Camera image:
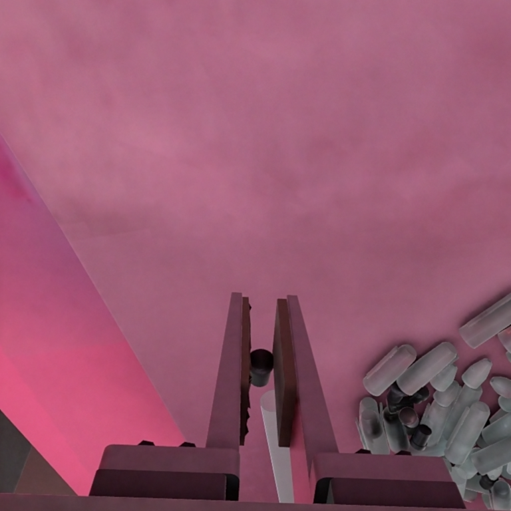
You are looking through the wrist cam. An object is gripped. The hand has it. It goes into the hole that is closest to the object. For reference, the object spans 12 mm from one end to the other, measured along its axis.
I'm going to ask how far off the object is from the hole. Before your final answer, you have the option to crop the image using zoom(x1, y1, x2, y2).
zoom(210, 320, 310, 420)
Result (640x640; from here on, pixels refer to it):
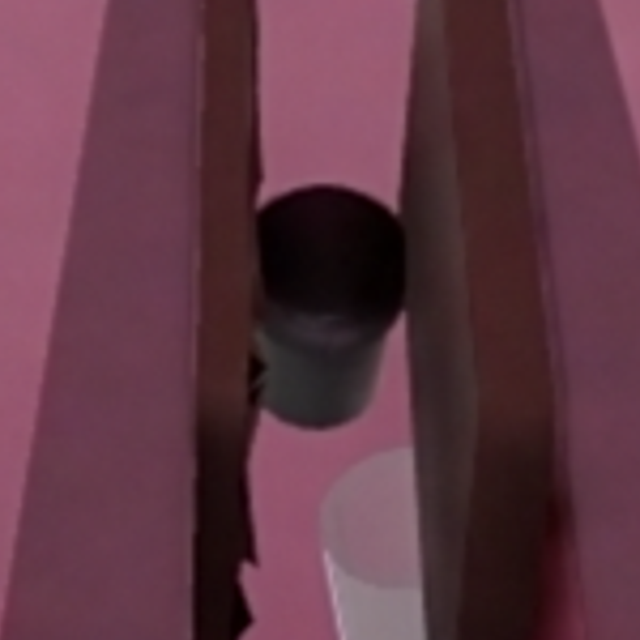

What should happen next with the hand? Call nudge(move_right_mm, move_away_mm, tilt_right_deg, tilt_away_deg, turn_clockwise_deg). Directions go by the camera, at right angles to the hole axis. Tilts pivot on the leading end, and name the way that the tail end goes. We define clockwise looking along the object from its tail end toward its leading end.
nudge(3.4, -0.9, -8, 13, 0)
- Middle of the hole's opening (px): x=407, y=517
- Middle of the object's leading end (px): x=314, y=370
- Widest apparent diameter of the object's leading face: 137 px
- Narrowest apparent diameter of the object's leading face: 120 px
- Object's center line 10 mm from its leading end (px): x=324, y=266
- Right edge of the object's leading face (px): x=382, y=362
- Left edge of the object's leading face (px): x=247, y=377
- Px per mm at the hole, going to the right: 18.7
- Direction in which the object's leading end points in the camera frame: [-0.04, 0.68, 0.74]
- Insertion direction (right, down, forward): [0.13, 0.81, 0.57]
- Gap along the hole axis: 12 mm
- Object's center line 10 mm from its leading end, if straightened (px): x=288, y=234
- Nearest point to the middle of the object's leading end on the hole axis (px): x=381, y=370
